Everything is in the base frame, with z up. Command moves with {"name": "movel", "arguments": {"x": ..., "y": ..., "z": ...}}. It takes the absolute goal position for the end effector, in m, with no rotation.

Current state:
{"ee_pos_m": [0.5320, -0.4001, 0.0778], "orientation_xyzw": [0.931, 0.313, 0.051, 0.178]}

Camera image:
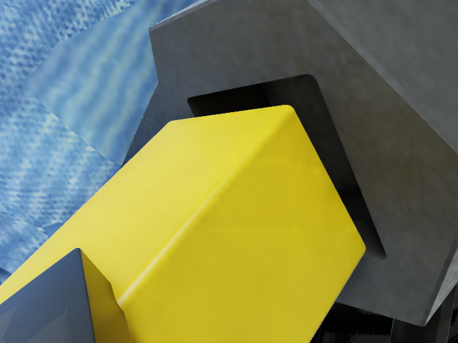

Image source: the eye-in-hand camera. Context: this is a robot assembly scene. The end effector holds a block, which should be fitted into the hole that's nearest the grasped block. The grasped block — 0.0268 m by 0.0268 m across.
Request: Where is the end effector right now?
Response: [0.5320, -0.4001, 0.0778]

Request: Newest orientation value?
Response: [0.931, 0.313, 0.051, 0.178]
